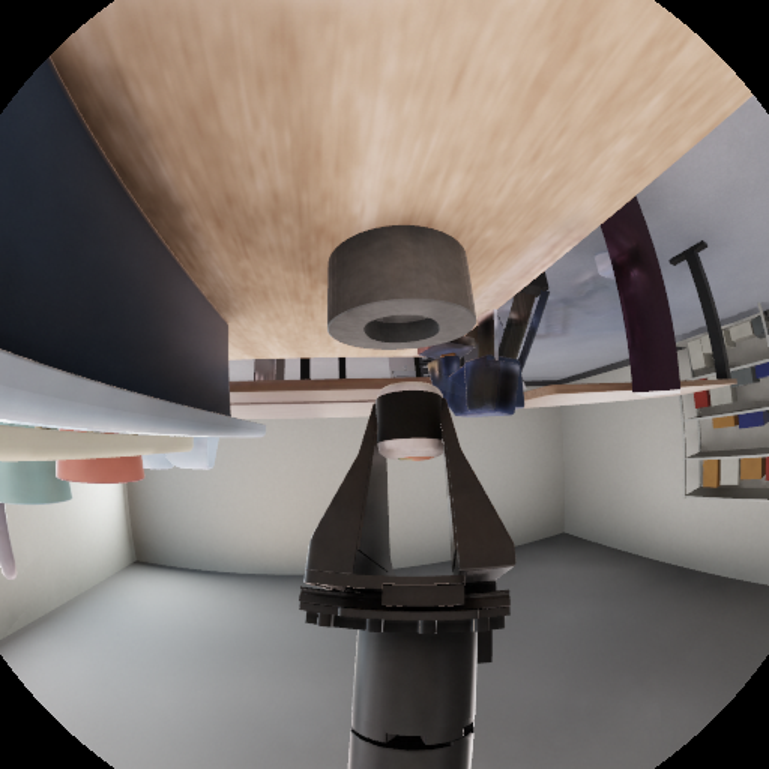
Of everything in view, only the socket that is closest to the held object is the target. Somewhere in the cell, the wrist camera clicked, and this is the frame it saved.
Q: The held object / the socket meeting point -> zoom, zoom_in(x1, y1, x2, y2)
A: zoom_in(270, 310, 490, 530)
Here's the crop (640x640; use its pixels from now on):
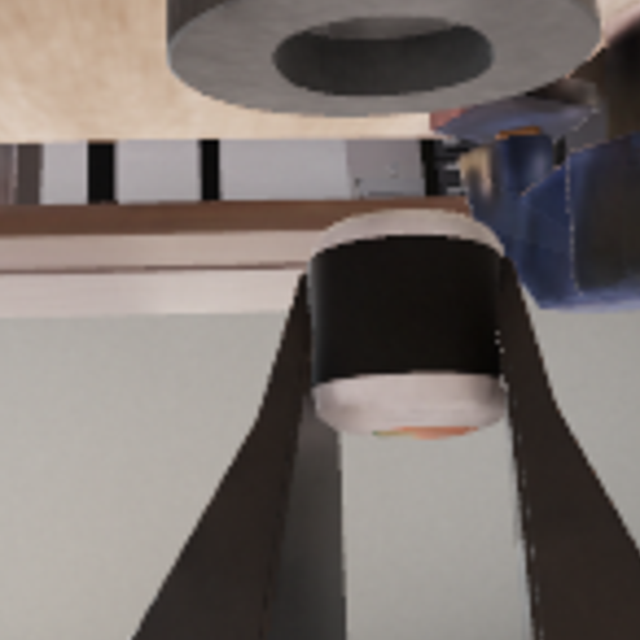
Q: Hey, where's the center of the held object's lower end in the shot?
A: [407, 231]
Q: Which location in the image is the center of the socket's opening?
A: [385, 60]
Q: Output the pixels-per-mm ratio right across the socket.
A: 6.1
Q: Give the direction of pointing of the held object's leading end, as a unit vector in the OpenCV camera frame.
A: [-0.02, -0.94, 0.33]
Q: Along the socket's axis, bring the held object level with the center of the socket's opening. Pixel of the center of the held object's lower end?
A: [397, 80]
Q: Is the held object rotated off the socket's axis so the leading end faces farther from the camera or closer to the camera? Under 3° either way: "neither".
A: farther
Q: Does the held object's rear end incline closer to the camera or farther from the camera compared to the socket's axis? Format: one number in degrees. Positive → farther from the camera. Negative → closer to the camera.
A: -10
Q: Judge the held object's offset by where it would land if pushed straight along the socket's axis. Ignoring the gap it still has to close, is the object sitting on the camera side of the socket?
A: No
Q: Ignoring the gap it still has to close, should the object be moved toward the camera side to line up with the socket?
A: Yes
